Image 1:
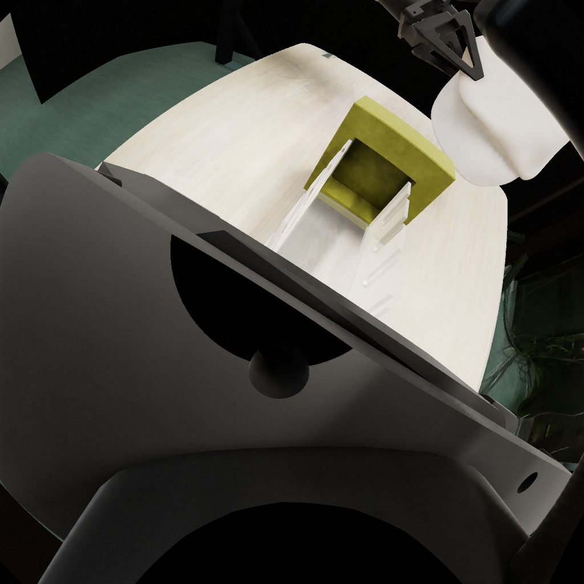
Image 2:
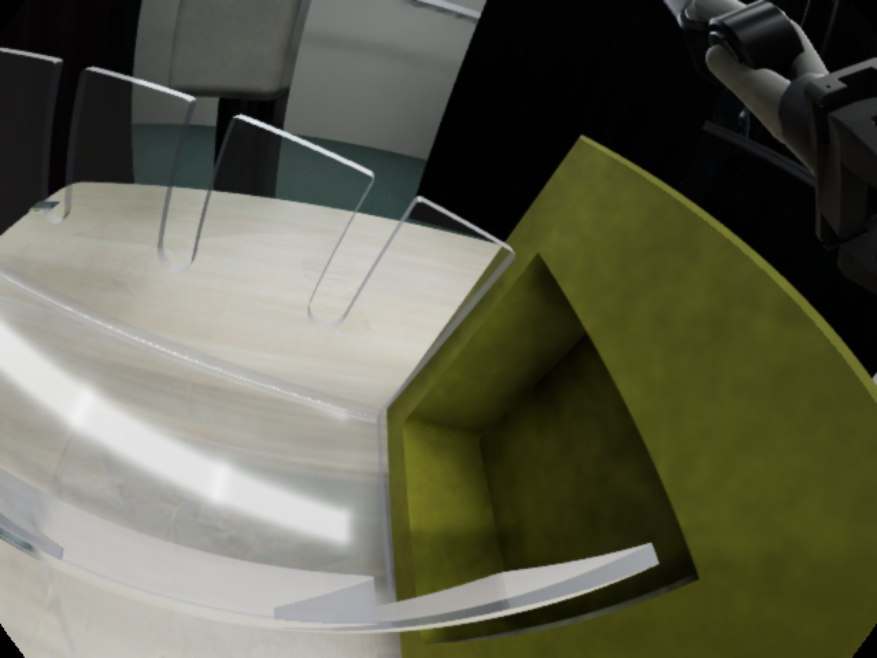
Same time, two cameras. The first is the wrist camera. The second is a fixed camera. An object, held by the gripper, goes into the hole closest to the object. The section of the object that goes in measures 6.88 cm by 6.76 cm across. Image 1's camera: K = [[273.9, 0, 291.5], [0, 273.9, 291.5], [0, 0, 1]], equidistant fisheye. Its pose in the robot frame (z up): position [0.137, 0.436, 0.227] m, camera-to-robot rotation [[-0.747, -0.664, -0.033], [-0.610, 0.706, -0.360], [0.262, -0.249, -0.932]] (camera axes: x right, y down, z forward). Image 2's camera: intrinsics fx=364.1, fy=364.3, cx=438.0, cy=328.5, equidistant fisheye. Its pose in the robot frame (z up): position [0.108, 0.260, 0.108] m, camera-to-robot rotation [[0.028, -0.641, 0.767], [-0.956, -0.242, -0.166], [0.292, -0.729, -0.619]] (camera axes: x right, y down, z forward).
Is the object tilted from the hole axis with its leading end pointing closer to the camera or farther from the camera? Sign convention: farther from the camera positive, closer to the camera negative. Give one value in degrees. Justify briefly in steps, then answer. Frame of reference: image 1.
If it were straight, the object would be seen about 31° from end-on
It's seen about 27° from end-on
Its tail end leans 31 - 27 = 4° closer to the camera, so its leading end points farther from the camera
=> 4
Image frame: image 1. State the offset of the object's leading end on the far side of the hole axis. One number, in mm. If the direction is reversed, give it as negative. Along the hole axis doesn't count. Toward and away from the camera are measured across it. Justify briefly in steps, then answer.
Image 1: leading end at (361, 186), hole at (366, 184)
Image 2: leading end at (452, 459), hole at (481, 471)
Let g be the gap along the axis, d the offset away from image 1's camera, and s the offset to the right in image 1
s ≈ -3.3 mm
In image 1 it looks 4.0 mm out along the axis: 0.5 g + 0.86 d + 0.01 s = 4.0
In image 2 it looks 6.4 mm out along the axis: 0.82 g + 0.45 d - 0.36 s = 6.4
Solving: g = 5.6 mm, d = 1.5 mm
=> 1.5
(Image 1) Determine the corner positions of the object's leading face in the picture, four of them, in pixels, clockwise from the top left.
(349, 138), (411, 182), (369, 228), (315, 191)
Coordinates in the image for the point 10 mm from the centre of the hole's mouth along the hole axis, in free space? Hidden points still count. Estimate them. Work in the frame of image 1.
(363, 189)
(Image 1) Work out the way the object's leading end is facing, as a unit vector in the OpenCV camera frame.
[0.39, -0.71, 0.59]
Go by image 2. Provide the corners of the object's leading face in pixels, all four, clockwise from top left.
(513, 248), (662, 562), (392, 632), (376, 414)
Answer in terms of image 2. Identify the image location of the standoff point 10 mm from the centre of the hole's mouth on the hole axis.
(440, 466)
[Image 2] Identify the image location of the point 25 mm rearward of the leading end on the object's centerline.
(338, 436)
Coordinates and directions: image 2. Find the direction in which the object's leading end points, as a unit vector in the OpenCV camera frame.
[0.83, 0.33, 0.45]
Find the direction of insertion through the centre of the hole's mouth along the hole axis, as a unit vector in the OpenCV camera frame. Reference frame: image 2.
[0.87, 0.30, 0.40]
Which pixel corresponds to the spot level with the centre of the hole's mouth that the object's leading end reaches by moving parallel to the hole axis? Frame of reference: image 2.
(474, 463)
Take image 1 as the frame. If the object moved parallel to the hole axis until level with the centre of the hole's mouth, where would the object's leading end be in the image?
(362, 183)
